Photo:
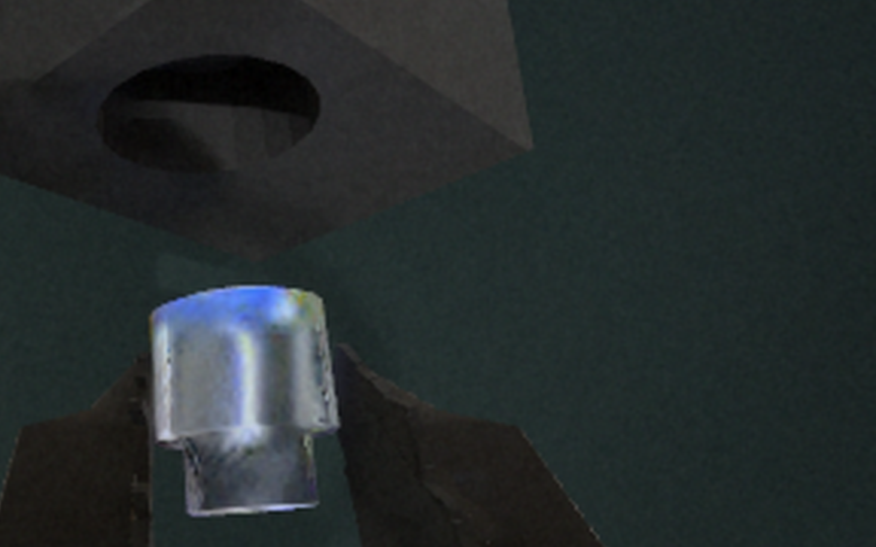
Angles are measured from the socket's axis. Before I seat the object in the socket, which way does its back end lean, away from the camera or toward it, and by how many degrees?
Away from the camera, by 5 degrees.

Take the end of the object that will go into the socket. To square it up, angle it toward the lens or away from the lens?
Away from the lens

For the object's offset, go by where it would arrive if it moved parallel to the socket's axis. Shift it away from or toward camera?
Toward

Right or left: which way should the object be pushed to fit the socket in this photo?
It should be pushed to the left.
